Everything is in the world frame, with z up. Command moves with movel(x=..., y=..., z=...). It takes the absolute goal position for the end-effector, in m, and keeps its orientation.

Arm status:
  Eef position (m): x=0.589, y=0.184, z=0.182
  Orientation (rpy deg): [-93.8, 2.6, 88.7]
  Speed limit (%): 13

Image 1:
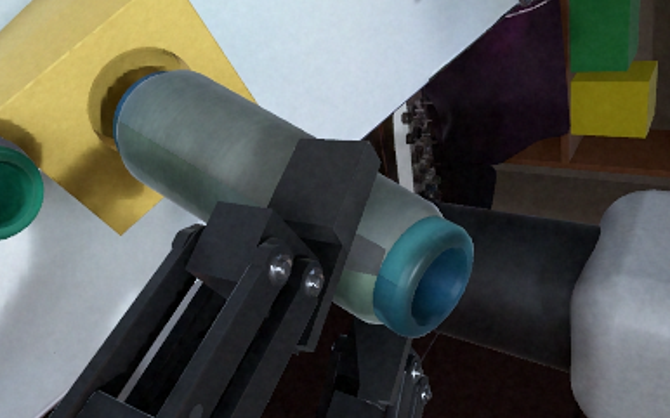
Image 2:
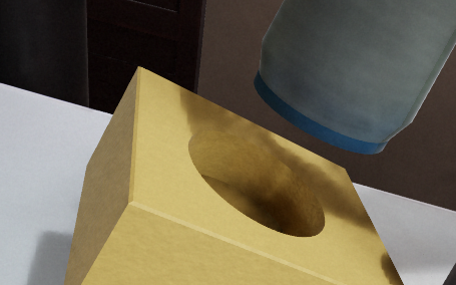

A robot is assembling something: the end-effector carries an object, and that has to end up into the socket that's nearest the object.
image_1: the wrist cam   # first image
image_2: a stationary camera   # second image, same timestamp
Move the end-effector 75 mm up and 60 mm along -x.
movel(x=0.529, y=0.184, z=0.257)
